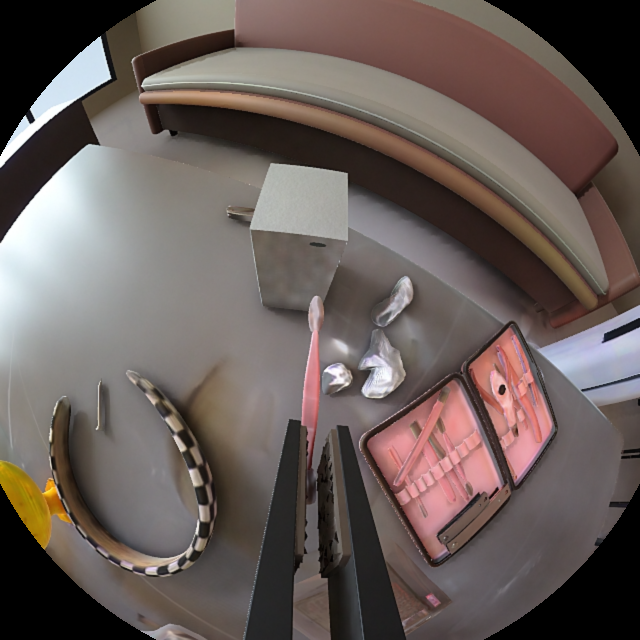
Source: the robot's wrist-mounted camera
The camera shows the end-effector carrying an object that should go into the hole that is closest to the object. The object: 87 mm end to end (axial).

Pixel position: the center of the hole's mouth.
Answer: [317, 244]

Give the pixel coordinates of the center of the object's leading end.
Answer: [317, 296]

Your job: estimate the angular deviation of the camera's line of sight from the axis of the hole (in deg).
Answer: 52.4°

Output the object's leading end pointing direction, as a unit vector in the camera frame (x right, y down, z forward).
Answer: [0.04, -0.93, 0.35]

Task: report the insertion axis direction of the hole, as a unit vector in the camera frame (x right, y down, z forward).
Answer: [0.06, -0.94, 0.35]

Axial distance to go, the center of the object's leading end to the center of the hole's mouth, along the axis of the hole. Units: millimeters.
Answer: 23.2 mm

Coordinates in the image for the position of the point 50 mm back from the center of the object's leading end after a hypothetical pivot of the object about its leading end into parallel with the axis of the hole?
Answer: [308, 414]

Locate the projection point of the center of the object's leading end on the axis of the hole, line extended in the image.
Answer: [314, 289]

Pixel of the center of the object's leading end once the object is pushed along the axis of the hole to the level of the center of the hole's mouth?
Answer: [320, 253]

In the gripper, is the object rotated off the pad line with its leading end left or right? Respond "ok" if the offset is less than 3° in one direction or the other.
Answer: left

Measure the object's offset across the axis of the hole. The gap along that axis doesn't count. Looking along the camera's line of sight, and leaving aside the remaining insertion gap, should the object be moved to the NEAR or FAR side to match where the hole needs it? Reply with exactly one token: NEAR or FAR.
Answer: NEAR

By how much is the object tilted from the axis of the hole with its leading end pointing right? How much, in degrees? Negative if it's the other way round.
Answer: -1.0

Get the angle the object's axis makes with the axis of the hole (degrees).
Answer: 1.1°
